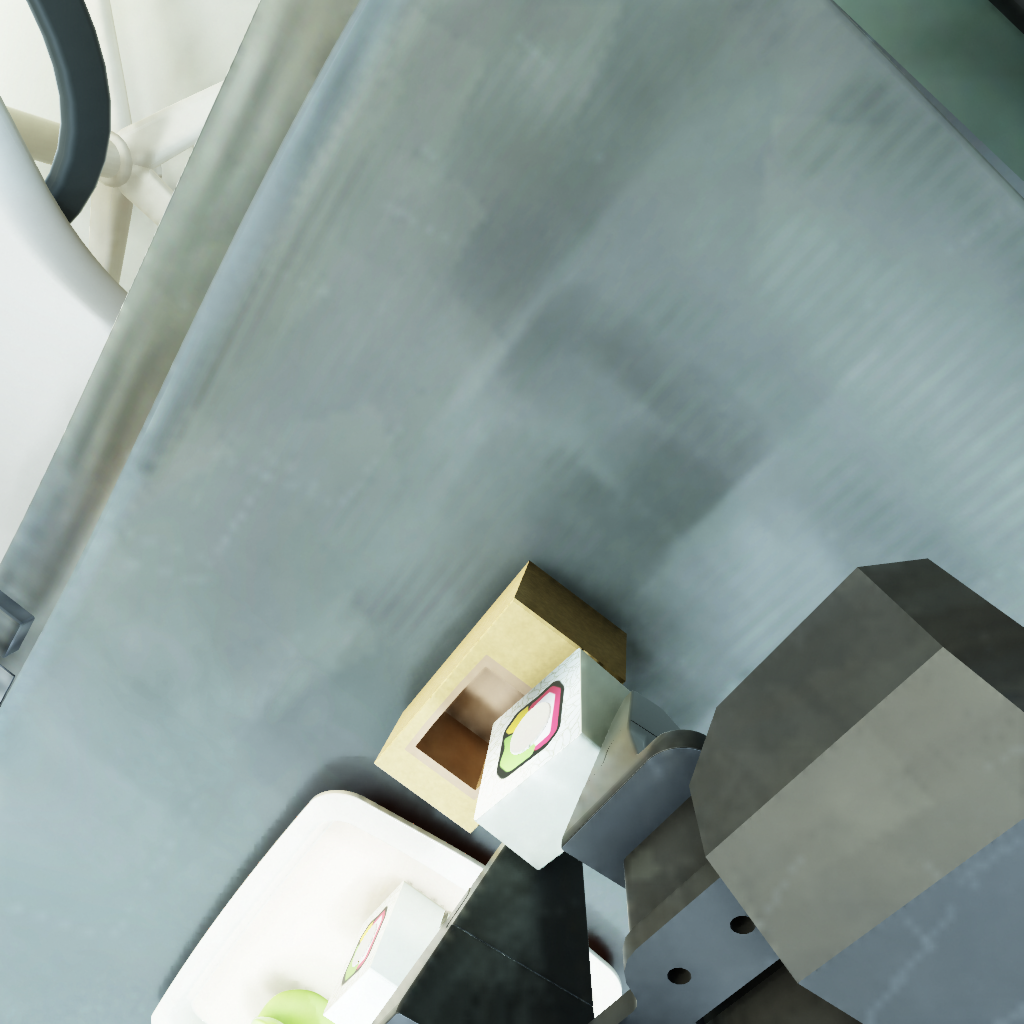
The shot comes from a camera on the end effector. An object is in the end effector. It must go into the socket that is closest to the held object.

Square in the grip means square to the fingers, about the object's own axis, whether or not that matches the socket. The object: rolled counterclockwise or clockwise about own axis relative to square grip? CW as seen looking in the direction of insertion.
clockwise
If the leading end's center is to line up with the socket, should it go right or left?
left
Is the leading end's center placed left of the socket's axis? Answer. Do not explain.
no
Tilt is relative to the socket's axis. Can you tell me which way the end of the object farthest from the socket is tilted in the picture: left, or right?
Right
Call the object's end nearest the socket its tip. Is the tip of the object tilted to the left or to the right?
The tip is tilted to the left.
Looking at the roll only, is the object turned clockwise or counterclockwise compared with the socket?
clockwise
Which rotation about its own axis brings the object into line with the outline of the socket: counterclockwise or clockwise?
counterclockwise
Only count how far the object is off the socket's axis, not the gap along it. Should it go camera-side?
No.
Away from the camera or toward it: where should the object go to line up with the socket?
Away from it
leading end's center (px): x=561, y=708
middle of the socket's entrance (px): x=480, y=730
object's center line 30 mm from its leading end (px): x=558, y=783
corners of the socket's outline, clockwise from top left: x=484, y=665, x=550, y=714, x=476, y=791, x=414, y=745
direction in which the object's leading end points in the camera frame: [0.10, -0.32, 0.94]
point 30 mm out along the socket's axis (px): x=453, y=803
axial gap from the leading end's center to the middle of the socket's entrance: 3.5 mm
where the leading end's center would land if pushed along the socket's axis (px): x=563, y=701
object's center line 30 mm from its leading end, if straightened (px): x=548, y=782
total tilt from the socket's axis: 5 deg
